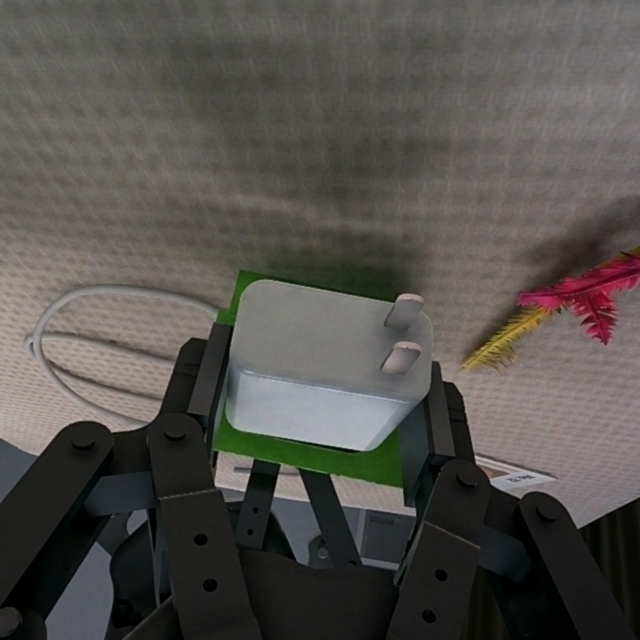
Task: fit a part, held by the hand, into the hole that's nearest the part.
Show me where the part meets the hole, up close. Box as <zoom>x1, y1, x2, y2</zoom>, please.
<zoom>170, 190, 510, 530</zoom>
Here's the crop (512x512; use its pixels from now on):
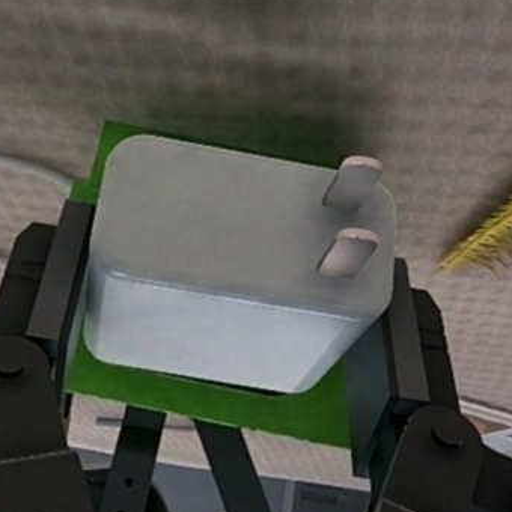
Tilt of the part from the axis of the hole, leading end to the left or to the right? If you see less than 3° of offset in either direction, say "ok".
left
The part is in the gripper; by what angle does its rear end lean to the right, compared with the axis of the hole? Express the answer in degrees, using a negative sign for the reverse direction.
+6
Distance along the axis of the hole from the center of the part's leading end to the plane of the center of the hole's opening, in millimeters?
Unclear when looking along the axis: about 0 to 22 mm. A side view would help.
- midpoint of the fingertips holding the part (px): (226, 275)
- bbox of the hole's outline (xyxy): [78, 234, 330, 406]
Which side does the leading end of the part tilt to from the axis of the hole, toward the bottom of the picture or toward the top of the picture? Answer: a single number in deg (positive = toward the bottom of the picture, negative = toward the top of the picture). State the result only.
+17
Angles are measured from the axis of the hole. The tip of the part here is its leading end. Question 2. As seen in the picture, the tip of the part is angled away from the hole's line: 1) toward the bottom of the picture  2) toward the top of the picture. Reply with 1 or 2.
1
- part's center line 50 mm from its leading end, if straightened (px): (218, 311)
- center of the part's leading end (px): (207, 318)
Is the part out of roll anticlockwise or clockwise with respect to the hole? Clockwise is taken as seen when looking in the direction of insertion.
anticlockwise
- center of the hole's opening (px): (205, 319)
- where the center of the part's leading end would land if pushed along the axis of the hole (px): (205, 320)
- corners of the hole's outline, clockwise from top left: (106, 234), (330, 281), (306, 406), (78, 358)
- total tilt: 18°
